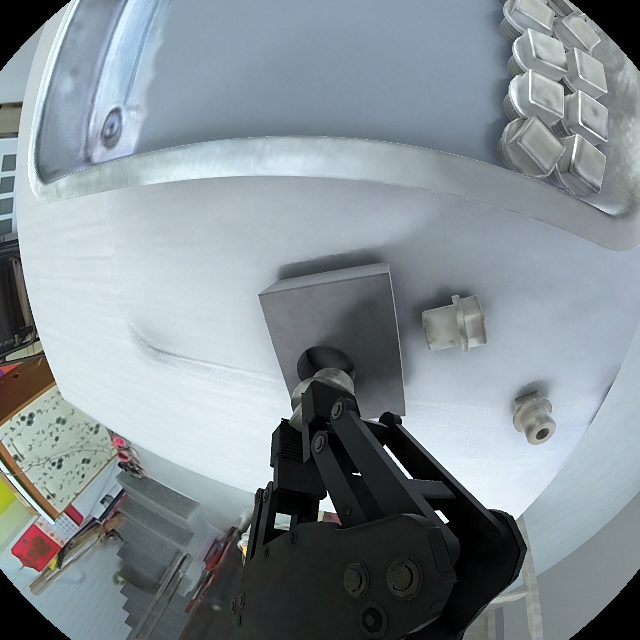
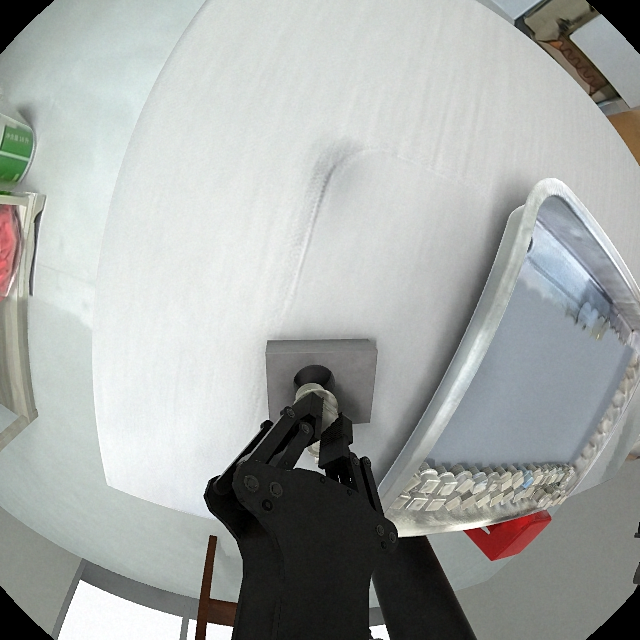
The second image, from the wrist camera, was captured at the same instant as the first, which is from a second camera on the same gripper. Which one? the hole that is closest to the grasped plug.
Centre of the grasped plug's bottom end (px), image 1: (332, 385)
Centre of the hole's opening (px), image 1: (325, 371)
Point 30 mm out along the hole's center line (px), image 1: (309, 412)
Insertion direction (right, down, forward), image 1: [0.22, -0.37, 0.90]
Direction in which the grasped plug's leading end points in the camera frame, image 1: [0.24, -0.30, 0.92]
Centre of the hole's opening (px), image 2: (314, 384)
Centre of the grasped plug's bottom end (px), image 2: (310, 395)
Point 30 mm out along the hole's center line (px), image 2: (319, 407)
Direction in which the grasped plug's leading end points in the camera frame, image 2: [-0.20, -0.25, 0.95]
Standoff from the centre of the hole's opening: 7 mm
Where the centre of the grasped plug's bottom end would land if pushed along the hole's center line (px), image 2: (309, 390)
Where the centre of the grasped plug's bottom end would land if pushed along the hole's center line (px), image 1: (335, 376)

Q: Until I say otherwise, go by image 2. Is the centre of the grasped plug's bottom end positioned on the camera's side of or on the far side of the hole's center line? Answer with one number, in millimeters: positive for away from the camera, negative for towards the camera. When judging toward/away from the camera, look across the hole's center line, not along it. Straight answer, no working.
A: 4

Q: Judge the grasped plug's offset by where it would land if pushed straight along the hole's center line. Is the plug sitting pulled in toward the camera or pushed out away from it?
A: Pushed out away from the camera, 4 mm.

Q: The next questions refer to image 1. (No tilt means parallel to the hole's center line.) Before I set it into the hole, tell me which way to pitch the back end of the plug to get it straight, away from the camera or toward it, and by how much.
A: Away from the camera by 3.9°

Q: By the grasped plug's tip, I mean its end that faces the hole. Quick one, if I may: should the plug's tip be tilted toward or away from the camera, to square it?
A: Toward
